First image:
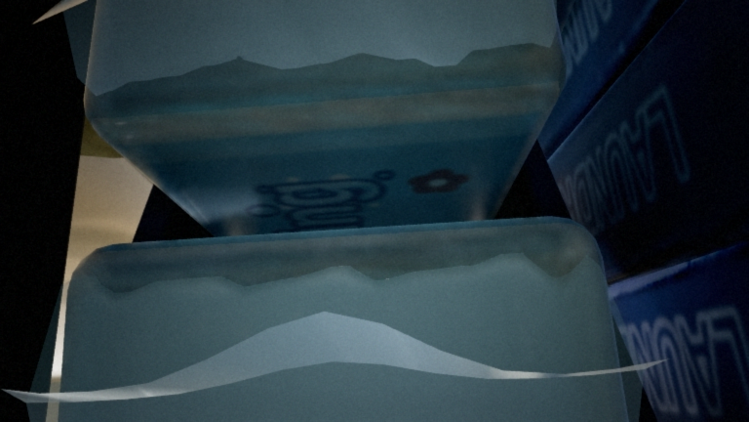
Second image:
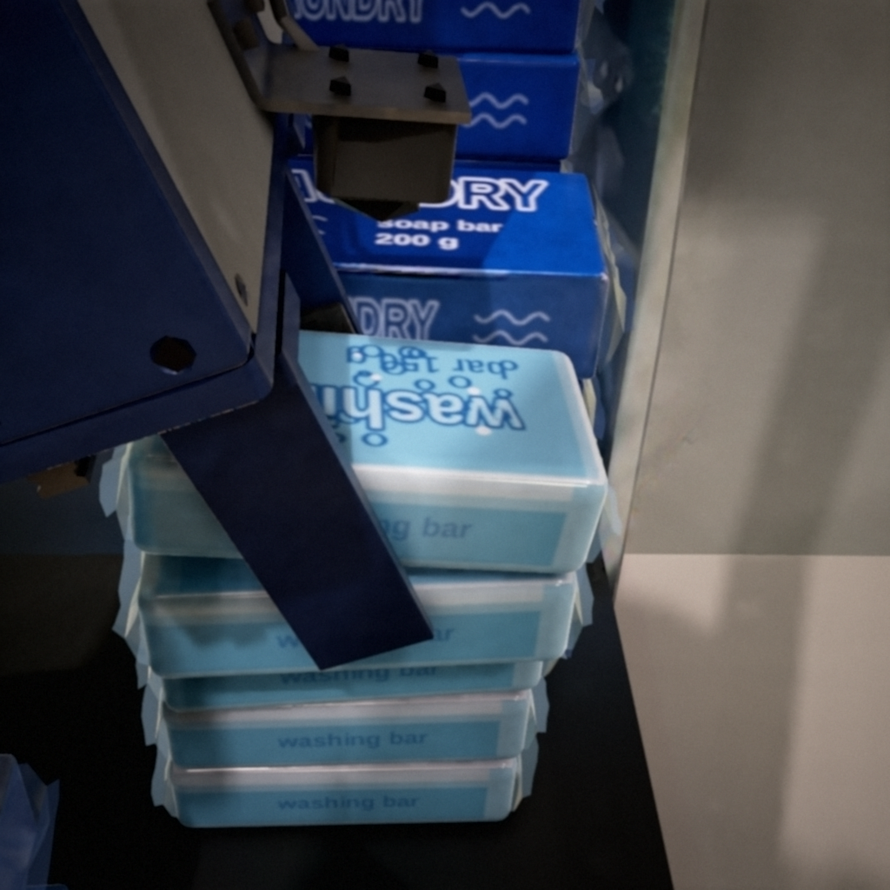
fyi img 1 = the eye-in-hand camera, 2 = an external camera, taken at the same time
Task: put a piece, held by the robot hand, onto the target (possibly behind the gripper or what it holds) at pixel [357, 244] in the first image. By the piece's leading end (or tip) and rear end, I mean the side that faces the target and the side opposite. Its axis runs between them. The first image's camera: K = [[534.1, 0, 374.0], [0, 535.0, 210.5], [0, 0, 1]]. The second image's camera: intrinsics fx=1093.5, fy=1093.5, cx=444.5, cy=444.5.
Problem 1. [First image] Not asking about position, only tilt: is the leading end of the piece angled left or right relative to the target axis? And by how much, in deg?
0°
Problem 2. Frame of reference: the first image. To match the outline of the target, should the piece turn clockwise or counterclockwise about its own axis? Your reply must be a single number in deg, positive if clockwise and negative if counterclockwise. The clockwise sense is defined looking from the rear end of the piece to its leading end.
-1
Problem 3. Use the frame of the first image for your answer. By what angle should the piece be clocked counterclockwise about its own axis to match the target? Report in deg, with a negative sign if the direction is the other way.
1
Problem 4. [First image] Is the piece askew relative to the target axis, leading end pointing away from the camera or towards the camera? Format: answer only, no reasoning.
towards
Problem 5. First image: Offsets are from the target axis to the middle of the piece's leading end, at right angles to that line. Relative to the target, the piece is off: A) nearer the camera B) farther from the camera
B
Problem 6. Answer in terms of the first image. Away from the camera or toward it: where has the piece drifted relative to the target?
Away from it
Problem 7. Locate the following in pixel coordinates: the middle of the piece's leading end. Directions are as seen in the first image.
[357, 278]
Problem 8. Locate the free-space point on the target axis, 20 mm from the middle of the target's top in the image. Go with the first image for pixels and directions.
[364, 358]
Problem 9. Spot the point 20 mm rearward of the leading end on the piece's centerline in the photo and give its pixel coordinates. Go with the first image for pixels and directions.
[363, 395]
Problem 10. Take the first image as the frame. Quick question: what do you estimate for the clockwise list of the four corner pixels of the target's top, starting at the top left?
[82, 133], [567, 94], [461, 285], [280, 299]
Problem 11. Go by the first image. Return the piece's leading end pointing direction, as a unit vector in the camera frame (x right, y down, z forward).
[-0.06, -0.97, 0.23]
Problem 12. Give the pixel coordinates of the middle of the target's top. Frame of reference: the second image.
[358, 512]
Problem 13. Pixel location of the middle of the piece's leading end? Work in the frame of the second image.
[361, 493]
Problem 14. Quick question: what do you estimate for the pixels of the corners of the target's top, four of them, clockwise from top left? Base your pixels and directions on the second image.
[163, 453], [539, 443], [575, 577], [140, 594]
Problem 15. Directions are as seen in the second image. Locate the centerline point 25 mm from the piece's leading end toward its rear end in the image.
[372, 406]
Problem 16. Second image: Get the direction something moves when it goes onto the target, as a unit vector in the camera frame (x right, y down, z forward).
[-0.05, 0.78, 0.62]
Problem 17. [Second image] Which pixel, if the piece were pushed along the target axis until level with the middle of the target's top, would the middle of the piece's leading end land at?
[361, 513]
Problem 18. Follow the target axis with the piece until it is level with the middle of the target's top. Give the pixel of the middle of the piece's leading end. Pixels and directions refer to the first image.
[355, 245]
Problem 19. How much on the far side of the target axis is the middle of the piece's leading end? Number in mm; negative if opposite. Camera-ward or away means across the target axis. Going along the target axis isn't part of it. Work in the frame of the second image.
0
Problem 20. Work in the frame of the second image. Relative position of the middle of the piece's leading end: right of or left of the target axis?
right
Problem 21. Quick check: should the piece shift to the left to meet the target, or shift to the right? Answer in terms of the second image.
It should shift to the left.
